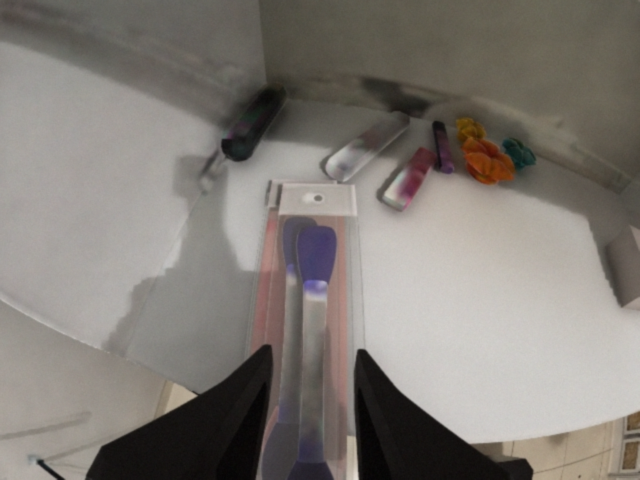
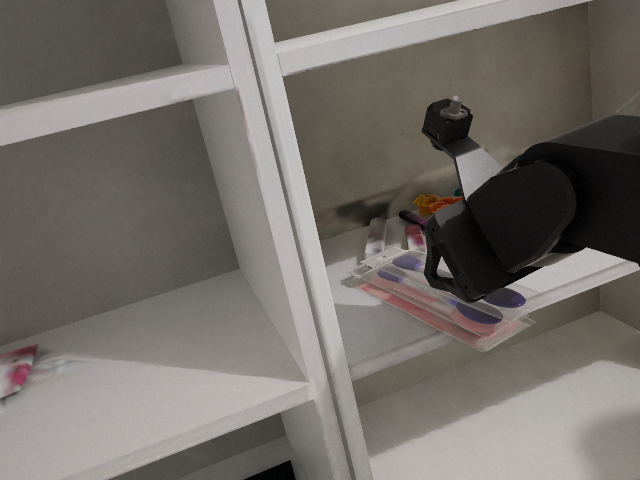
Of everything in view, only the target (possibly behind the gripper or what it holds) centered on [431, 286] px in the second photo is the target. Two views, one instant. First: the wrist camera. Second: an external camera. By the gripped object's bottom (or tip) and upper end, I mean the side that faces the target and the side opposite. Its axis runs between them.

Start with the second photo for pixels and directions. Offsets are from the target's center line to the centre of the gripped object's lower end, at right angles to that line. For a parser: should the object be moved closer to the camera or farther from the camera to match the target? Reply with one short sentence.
It should be moved closer to the camera.

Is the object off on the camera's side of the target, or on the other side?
the other side

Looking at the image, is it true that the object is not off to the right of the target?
No

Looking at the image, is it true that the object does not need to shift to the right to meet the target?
Yes

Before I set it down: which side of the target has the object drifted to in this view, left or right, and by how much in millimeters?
Right, 8.5 millimeters
